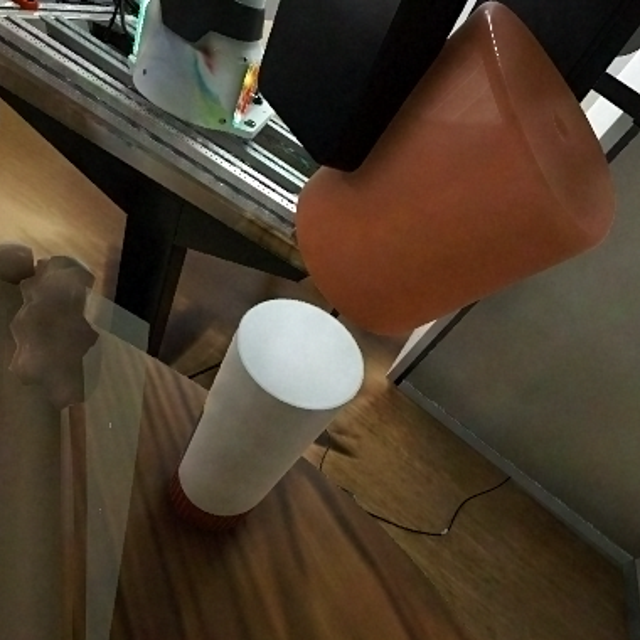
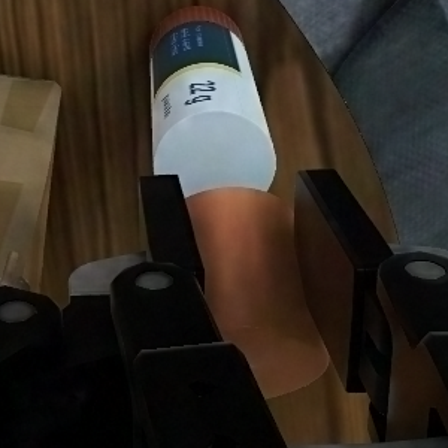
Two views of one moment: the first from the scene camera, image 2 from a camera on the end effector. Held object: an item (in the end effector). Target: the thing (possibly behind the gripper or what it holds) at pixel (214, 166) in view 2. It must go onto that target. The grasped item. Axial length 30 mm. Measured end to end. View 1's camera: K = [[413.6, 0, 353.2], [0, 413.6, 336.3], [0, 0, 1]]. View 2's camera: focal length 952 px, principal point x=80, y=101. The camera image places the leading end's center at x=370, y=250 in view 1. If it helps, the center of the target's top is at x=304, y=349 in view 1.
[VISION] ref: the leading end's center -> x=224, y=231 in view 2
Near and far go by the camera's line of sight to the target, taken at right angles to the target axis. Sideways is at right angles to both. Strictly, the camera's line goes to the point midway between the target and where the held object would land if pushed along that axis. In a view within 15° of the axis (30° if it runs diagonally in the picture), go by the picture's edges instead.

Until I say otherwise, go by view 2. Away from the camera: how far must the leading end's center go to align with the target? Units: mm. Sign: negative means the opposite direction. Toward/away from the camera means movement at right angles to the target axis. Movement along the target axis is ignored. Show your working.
View 2: leading end at x=224, y=231, target at x=214, y=166
View 1: leading end at x=370, y=250, target at x=304, y=349
Let g be the gap along the axis, d the offset away from view 2's camera, and s the offset to the right in view 2
s ≈ 0.0 mm
In view 2 it looks 12.8 mm out along the axis: 0.47 g + 0.88 d = 12.8
In view 1 it looks 18.3 mm out along the axis: 0.69 g - 0.39 d + 0.61 s = 18.3
Solving: g = 26.7 mm, d = 0.3 mm
Answer: -0.3

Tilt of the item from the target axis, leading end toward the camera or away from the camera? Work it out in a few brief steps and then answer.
Leading end at x=224, y=231
20 mm back along its center line: x=239, y=321
If it were straight, that would be at x=233, y=291
The difference has a component of 34.6 px away from the camera
At about 4.68 px/mm, that's 34.6 / 4.68 = 7.4 mm
Its tail end leans asin(7.4 / 20) = 22° that way, so its leading end points toward the camera
Answer: toward

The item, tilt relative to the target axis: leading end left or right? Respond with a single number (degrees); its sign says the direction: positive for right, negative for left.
-1
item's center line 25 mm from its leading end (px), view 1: x=519, y=154
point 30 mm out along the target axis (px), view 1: x=380, y=232
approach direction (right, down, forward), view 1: [-0.45, 0.60, 0.66]
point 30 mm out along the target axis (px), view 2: x=225, y=239
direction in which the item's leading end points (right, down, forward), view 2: [-0.03, -0.71, 0.71]
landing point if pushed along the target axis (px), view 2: x=214, y=167
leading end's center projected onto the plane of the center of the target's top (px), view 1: x=305, y=350

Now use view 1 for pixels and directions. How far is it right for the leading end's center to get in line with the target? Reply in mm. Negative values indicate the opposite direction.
-0.3

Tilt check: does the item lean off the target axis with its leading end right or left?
left

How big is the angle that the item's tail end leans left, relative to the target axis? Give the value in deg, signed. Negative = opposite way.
-19
